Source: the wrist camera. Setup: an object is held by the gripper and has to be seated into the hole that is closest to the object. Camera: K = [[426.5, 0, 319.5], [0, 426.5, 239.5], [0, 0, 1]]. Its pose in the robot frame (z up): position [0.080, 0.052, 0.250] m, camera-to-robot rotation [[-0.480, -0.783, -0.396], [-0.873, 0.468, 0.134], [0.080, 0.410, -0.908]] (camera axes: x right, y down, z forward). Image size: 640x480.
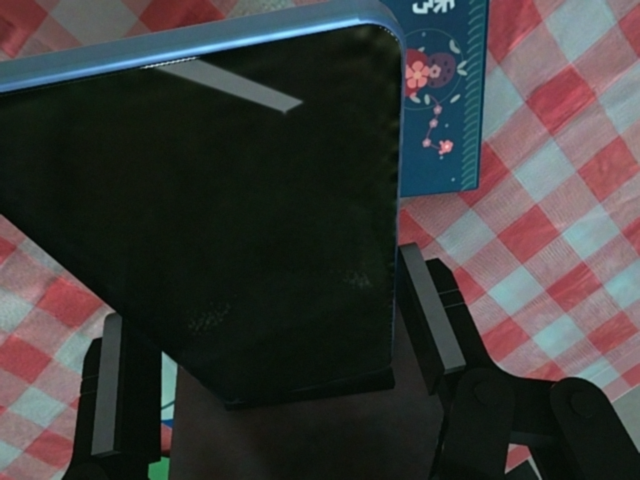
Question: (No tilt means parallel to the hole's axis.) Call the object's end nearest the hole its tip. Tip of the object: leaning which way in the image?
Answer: Right

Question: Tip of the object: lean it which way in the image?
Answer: Left

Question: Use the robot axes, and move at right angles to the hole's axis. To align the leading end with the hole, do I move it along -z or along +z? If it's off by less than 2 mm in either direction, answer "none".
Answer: none

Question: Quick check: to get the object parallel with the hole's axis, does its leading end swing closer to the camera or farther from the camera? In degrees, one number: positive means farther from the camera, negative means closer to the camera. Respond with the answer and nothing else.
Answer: -1

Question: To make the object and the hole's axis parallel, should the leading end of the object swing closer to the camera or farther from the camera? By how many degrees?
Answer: 1° closer

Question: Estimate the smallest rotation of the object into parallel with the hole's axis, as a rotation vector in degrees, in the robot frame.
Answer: [2, 1, -3]

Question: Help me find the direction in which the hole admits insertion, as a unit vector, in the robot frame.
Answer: [-0.81, 0.34, -0.49]

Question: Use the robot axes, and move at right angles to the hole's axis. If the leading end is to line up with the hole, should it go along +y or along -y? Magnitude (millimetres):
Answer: 0.7 mm +y

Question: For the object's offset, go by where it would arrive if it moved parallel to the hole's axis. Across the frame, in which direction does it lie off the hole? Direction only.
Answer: right

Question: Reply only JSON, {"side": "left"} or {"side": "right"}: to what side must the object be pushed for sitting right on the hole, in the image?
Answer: {"side": "left"}

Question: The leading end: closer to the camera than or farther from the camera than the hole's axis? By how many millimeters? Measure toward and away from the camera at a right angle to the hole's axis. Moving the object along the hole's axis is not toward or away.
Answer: 0.3 mm farther

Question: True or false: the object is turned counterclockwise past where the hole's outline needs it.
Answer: True

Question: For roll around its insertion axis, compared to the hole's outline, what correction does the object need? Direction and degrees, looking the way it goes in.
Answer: Clockwise 5°

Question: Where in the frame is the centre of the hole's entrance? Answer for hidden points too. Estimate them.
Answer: (309, 387)

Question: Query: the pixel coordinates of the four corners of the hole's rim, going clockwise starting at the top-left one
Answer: (224, 386), (391, 364), (396, 388), (223, 411)

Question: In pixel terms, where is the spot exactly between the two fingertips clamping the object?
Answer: (268, 285)

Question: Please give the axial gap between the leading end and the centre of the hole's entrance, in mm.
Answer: 11.2

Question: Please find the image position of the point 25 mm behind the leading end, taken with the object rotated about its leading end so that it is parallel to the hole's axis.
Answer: (304, 358)
